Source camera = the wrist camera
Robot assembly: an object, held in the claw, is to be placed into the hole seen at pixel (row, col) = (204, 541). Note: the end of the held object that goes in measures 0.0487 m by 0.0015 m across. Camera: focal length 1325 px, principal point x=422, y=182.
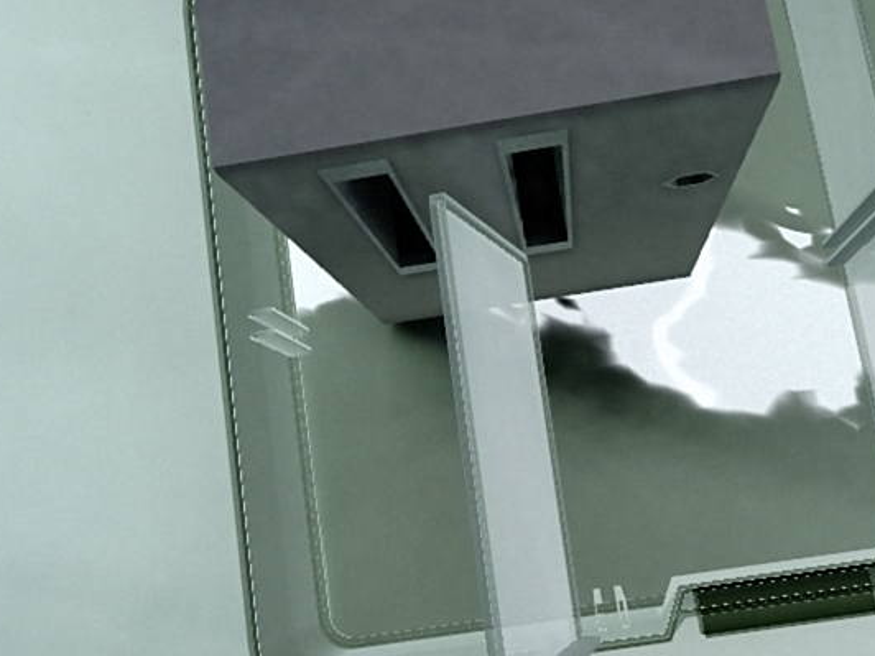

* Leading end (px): x=484, y=228
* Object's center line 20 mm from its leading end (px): x=506, y=388
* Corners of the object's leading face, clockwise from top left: x=427, y=193, x=441, y=190, x=527, y=256, x=517, y=257
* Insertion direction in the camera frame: [-0.14, -0.96, 0.25]
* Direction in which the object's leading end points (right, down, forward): [-0.12, -0.96, 0.24]
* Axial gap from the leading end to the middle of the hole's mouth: 2 mm
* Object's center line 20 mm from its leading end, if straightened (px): x=508, y=387
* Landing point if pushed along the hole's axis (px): x=482, y=213
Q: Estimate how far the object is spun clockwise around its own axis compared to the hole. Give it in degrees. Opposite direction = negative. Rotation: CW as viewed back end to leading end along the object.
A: -9
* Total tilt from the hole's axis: 1°
